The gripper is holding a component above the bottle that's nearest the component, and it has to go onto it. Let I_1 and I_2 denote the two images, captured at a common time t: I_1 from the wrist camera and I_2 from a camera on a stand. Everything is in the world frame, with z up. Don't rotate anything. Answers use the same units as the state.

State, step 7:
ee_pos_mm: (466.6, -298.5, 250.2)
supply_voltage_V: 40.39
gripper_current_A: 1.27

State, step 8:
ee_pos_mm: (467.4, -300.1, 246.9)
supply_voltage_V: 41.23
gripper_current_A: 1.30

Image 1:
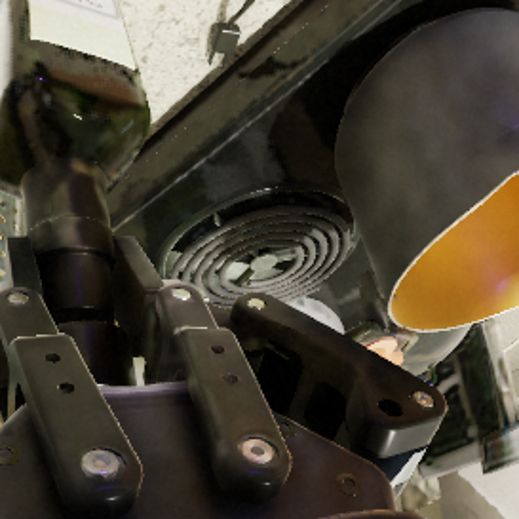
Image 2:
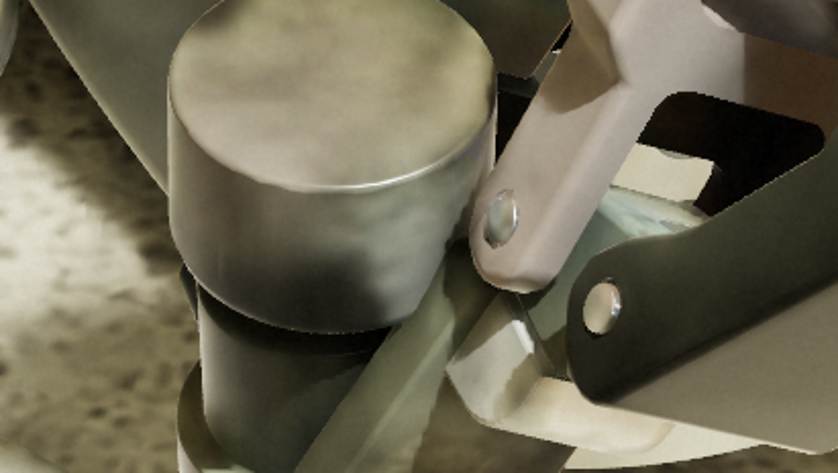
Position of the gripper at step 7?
(466.6, -298.5, 250.2)
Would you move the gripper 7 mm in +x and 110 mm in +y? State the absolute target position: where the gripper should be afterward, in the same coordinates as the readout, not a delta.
(474.4, -190.1, 246.9)
